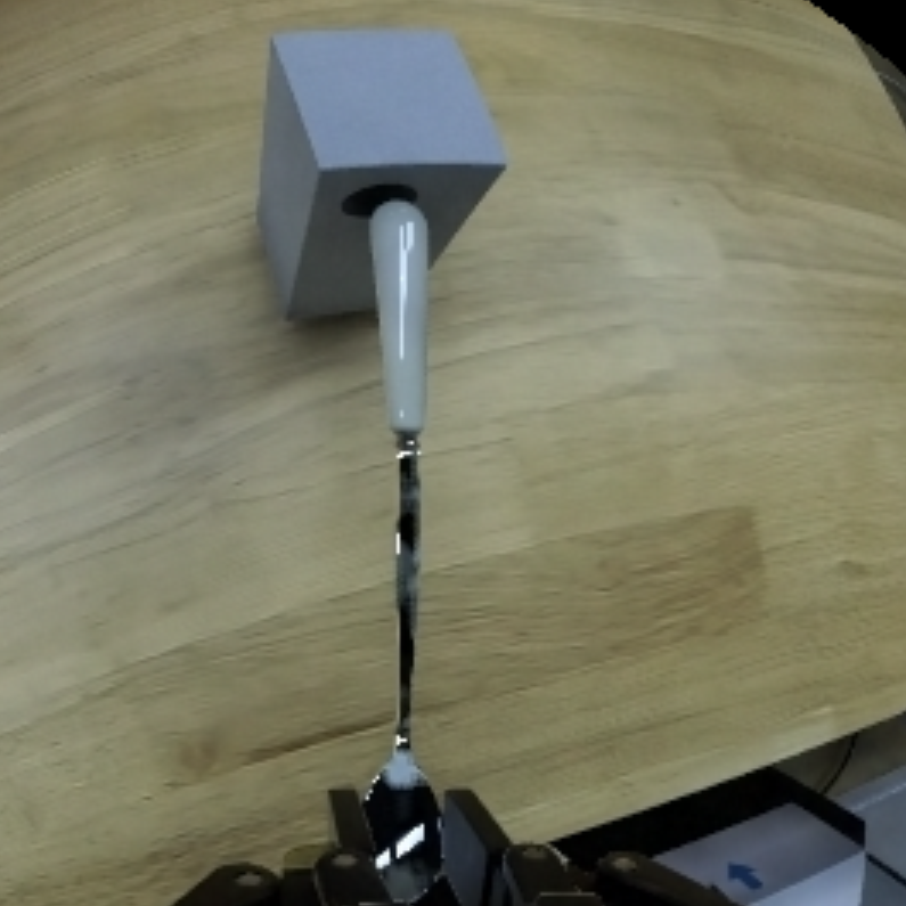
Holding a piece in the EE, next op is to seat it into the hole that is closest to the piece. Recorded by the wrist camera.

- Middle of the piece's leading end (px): (397,202)
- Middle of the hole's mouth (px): (379,201)
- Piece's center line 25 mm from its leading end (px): (402,289)
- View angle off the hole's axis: 62 deg
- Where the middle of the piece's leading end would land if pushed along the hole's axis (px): (394,194)

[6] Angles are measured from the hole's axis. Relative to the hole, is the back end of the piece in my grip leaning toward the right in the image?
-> No

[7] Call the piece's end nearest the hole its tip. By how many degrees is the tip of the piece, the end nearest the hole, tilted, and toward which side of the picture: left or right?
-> 11° to the right
